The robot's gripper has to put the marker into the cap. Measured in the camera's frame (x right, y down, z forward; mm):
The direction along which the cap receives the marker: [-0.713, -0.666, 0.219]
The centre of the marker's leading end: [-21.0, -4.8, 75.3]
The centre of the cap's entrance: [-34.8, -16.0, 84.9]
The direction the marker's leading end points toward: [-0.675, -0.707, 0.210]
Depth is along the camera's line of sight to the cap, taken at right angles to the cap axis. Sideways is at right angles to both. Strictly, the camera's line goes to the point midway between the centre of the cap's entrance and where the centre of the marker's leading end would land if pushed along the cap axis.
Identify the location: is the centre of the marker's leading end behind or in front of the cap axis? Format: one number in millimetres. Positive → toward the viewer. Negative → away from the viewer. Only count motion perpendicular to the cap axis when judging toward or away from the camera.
5.5

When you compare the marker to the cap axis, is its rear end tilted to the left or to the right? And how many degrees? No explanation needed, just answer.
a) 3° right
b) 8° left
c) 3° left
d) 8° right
c

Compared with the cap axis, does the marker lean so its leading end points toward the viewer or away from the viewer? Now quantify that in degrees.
1° toward
